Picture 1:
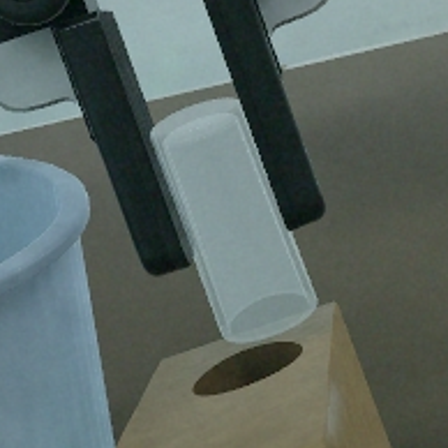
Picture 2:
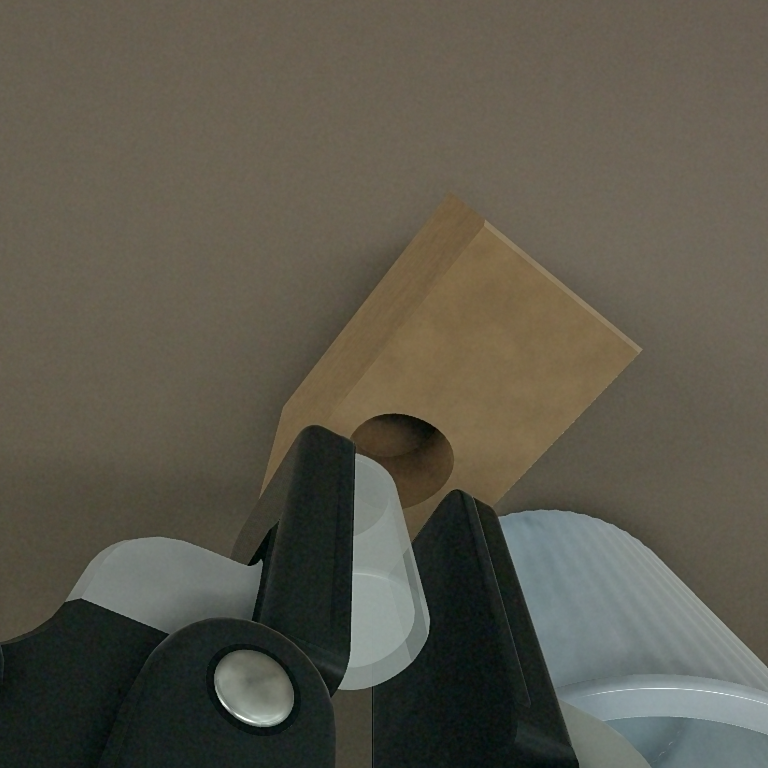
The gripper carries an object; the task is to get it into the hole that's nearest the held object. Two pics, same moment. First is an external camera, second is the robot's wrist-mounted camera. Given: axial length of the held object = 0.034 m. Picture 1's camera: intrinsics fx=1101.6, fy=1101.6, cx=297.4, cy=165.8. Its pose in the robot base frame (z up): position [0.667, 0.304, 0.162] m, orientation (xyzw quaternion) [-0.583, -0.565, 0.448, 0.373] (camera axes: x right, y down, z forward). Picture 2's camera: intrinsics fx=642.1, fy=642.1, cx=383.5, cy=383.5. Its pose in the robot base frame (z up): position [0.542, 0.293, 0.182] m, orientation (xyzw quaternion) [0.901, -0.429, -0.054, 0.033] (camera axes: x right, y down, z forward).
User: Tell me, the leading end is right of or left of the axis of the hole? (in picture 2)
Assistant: Left

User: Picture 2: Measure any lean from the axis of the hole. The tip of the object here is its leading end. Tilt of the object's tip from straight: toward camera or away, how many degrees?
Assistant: Away, 8.8°

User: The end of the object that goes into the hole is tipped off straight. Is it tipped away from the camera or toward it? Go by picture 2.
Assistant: away

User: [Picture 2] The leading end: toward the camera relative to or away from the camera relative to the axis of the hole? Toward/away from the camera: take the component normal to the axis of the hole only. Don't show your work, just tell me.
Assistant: Away

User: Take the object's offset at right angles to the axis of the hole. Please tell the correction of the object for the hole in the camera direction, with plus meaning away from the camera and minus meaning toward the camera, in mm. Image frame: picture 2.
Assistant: -3.5 mm

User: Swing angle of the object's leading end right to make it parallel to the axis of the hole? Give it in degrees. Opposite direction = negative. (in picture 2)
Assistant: 4.2
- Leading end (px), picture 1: (269, 315)
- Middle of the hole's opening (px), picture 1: (247, 367)
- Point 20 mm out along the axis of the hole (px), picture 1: (199, 245)
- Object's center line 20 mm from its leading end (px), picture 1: (226, 202)
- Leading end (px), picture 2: (345, 498)
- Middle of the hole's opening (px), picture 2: (397, 462)
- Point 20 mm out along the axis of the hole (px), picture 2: (406, 538)
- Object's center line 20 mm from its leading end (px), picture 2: (352, 562)
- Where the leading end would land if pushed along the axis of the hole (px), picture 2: (345, 484)
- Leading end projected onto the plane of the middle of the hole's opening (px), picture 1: (278, 340)
